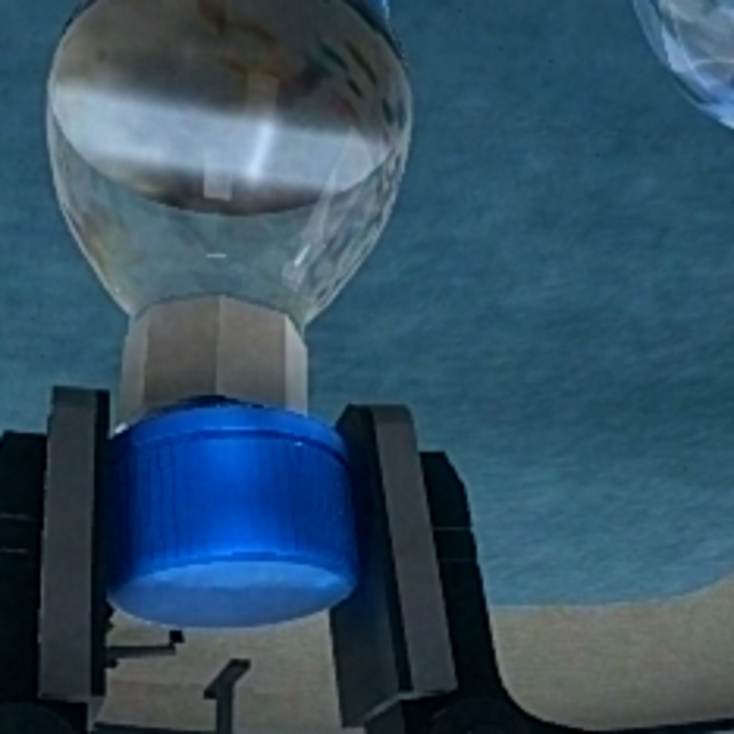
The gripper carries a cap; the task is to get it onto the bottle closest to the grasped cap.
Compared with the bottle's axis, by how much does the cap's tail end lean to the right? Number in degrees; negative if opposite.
5

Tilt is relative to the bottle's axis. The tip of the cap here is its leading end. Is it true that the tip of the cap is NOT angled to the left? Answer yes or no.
no

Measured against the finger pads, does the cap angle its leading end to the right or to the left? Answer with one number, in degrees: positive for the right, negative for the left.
-1

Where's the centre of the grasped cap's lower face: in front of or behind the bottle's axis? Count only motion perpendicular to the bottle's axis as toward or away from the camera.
In front

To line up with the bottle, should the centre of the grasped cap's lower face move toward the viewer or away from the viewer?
Away
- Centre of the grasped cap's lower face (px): x=222, y=461
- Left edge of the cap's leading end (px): x=96, y=463
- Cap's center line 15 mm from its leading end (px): x=230, y=575
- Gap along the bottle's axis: 7 mm
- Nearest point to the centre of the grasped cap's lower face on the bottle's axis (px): x=209, y=485
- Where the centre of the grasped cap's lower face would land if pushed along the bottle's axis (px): x=223, y=411
